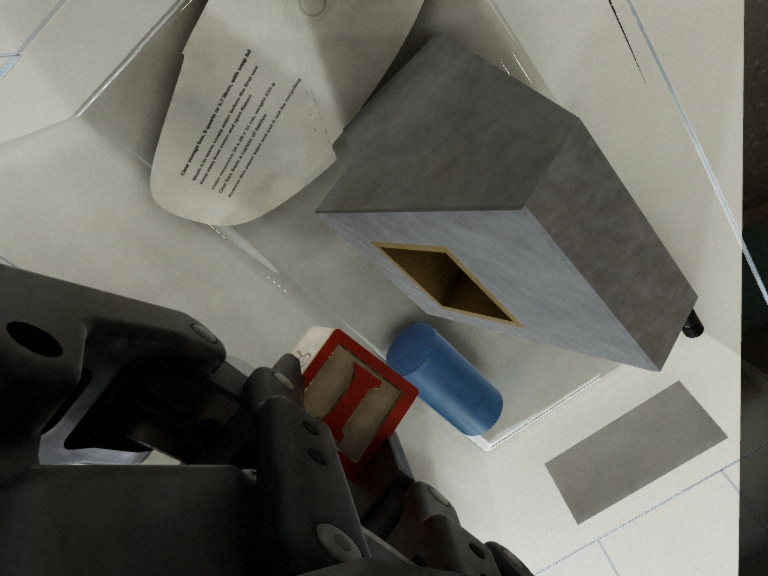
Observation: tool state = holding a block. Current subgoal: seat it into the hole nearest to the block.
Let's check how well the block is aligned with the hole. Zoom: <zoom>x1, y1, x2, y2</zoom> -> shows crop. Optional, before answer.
<zoom>280, 160, 590, 470</zoom>
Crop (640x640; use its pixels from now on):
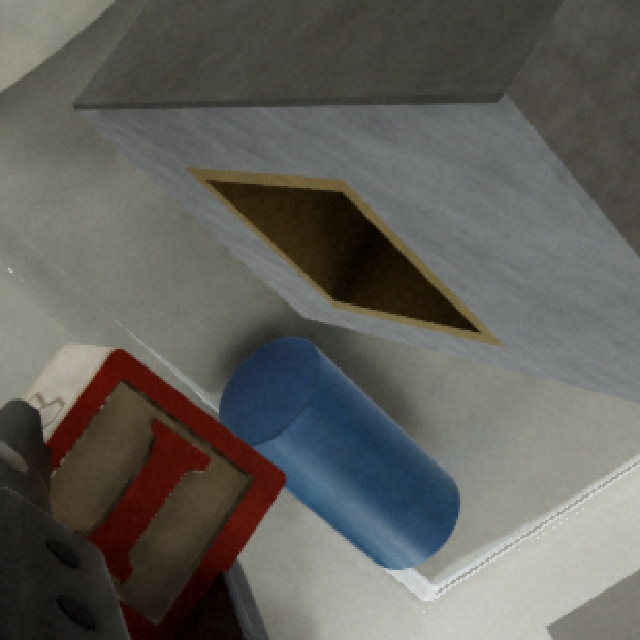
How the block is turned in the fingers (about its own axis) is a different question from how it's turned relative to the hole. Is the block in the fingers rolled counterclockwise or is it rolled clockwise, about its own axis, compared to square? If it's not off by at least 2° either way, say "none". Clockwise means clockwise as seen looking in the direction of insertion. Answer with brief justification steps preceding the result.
Across its leading end, its midline runs from (89, 341) to (248, 462)
Square in the fingers, that would run from (87, 341) to (251, 463)
So it's rolled about 5° clockwise
Final answer: clockwise
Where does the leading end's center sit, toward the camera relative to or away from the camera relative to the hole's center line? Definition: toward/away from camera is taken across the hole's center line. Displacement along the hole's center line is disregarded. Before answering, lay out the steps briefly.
Leading end at (170, 403), hole at (337, 253)
Gap along the axis ≈ 29.7 mm
Pushed straight in, it lands at (282, 235)
Its miss has a component of 14.7 px away from the camera
Scale that way ≈ 2.02 px/mm
Offset = 14.7 / 2.02 = 7.3 mm
Final answer: away
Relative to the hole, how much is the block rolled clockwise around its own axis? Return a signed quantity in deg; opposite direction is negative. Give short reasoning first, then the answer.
Across its leading end, its midline runs from (89, 341) to (248, 462)
Matched to the hole, that would run from (98, 344) to (236, 457)
So it's rolled about 15° counterclockwise
Final answer: -15
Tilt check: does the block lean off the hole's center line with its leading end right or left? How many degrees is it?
1° right
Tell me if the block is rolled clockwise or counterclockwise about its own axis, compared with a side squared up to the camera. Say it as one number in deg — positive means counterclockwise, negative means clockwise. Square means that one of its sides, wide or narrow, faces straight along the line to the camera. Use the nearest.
-17
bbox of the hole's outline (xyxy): [205, 179, 481, 333]
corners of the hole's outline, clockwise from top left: (205, 179), (341, 191), (481, 333), (335, 301)
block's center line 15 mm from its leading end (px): (108, 492)
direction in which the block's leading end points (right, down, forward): [0.56, -0.79, 0.24]
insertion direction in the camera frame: [0.55, -0.81, 0.23]
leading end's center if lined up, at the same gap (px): (222, 431)
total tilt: 1°
